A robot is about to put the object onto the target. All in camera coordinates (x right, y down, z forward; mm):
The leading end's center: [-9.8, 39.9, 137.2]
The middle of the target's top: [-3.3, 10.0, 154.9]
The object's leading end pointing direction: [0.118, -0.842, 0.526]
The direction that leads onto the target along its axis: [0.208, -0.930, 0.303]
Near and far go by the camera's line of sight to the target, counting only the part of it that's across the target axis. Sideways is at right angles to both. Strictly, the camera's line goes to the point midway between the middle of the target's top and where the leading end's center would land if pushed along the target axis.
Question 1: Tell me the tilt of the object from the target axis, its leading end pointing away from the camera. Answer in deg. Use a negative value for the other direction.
14

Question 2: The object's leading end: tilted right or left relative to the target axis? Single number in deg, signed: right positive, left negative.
-4

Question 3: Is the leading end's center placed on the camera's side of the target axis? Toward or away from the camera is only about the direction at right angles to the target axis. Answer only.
yes
